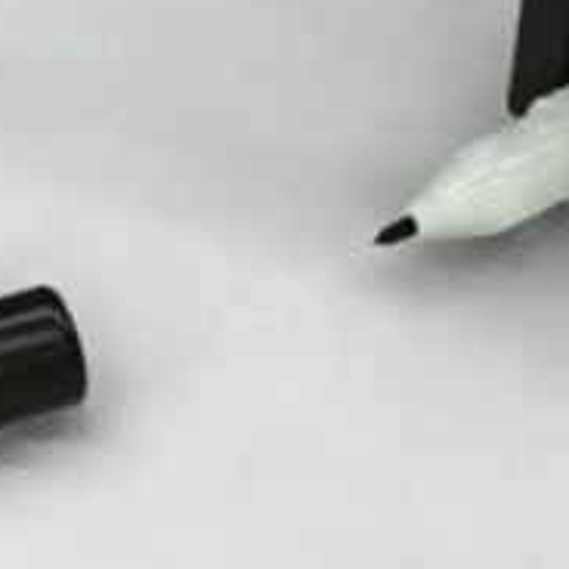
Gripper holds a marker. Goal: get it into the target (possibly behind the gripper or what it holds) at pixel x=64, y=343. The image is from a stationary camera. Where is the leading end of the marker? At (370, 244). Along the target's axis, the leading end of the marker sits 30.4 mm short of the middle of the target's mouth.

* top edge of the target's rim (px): (48, 291)
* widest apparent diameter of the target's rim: 107 px
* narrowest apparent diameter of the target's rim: 28 px
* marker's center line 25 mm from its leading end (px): (554, 152)
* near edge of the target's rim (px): (78, 339)
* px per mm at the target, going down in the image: 12.6
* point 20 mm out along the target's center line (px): (276, 275)
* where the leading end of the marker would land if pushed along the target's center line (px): (65, 345)

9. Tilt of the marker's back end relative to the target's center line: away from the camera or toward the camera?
toward

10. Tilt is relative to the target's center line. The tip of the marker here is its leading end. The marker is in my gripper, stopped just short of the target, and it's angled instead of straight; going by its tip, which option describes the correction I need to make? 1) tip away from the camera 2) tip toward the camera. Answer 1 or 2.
2

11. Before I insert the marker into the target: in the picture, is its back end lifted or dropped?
Lifted

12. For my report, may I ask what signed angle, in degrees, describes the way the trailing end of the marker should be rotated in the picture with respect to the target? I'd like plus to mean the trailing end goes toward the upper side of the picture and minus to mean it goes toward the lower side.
-6°
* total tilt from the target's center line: 7°
